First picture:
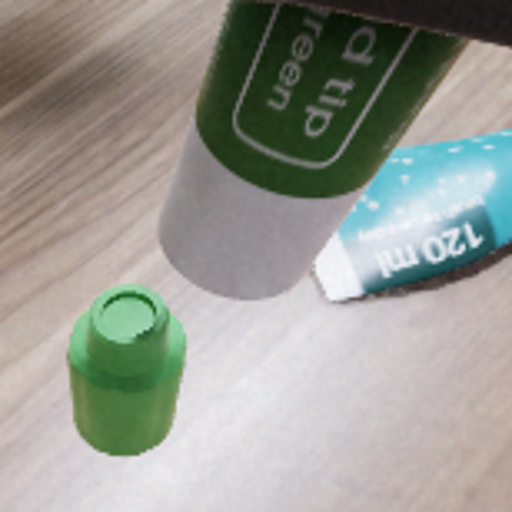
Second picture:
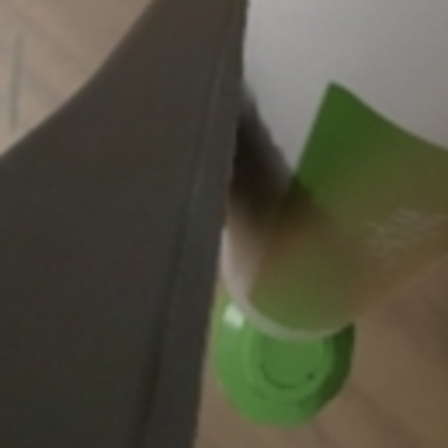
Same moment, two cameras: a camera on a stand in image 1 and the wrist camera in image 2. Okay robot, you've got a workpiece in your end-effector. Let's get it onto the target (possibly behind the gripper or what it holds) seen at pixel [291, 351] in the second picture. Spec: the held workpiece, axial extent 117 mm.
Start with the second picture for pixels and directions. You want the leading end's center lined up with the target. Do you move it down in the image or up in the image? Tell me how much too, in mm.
Down, 10.9 mm

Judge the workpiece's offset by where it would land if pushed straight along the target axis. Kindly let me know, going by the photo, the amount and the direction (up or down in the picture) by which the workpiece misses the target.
Up, 10.9 mm

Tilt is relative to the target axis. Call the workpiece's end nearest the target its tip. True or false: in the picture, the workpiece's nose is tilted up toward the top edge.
False

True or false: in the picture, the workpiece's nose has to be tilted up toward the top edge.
True
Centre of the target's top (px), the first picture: (128, 313)
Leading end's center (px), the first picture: (232, 240)
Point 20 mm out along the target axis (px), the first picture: (135, 190)
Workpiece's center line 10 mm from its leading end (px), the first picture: (271, 163)
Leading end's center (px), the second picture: (304, 246)
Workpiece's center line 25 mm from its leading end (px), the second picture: (331, 200)
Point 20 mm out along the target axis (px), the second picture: (307, 382)
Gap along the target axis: 12.5 mm
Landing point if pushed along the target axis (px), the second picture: (295, 241)
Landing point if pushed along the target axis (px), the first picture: (214, 311)

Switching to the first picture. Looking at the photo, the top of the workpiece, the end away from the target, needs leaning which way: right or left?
left

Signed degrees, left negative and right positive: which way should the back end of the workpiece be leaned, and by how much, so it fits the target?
-10°
